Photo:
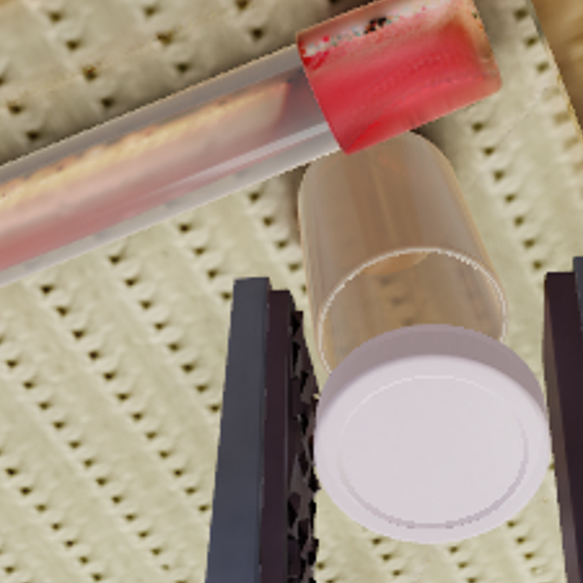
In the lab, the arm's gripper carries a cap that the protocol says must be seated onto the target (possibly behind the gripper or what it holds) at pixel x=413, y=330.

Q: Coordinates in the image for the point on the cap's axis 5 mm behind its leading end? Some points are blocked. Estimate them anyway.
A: [431, 451]
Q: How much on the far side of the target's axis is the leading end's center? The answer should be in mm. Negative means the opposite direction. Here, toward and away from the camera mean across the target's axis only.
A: 4.1
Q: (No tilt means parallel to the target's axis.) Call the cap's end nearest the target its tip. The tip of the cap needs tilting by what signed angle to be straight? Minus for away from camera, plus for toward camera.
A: +4°
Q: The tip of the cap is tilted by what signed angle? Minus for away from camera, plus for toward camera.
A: -4°
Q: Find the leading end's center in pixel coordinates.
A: [431, 420]
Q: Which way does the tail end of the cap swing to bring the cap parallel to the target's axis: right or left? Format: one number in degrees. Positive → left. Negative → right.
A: -9
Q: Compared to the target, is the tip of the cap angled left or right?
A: Right.
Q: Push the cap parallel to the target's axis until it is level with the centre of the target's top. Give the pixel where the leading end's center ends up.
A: [415, 361]
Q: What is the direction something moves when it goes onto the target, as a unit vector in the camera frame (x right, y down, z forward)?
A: [-0.17, -0.50, 0.85]
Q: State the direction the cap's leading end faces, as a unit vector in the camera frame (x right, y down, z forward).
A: [0.00, -0.48, 0.88]
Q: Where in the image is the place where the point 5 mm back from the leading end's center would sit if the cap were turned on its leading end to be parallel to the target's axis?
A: [439, 452]
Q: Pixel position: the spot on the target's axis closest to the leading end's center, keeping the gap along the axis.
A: [429, 388]
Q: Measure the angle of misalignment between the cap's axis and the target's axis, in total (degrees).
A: 10°
